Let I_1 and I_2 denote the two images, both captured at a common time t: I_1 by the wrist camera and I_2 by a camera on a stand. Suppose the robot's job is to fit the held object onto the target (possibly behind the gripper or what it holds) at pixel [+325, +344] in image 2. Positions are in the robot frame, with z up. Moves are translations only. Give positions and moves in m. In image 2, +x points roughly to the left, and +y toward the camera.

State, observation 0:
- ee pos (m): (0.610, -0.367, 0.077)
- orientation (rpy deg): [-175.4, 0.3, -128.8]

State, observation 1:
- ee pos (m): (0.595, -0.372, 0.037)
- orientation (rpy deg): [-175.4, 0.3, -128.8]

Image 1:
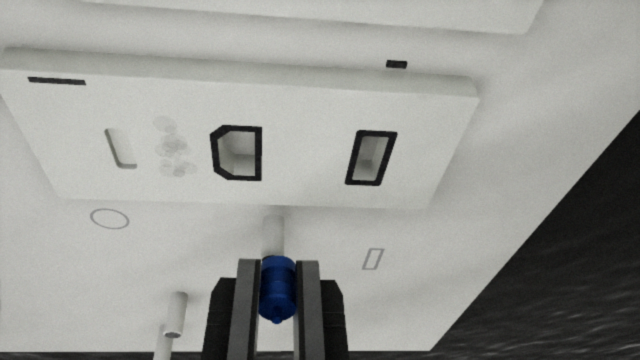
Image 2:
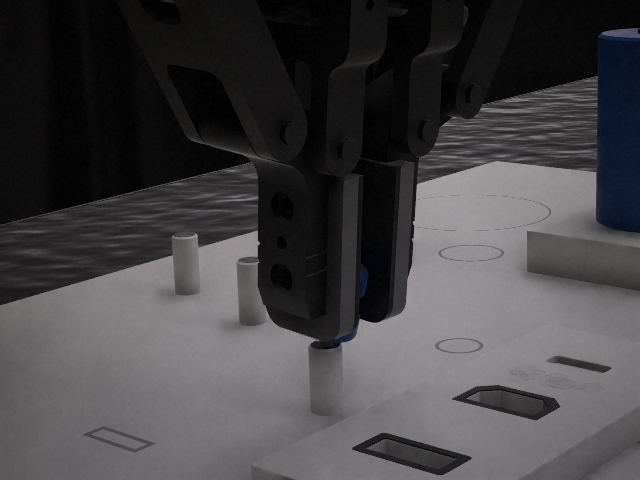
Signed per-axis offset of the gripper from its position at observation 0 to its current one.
(-0.015, -0.005, -0.040)
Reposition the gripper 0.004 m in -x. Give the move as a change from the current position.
(-0.004, 0.000, 0.000)
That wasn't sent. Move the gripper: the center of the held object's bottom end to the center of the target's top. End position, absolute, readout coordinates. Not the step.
(0.596, -0.376, 0.032)
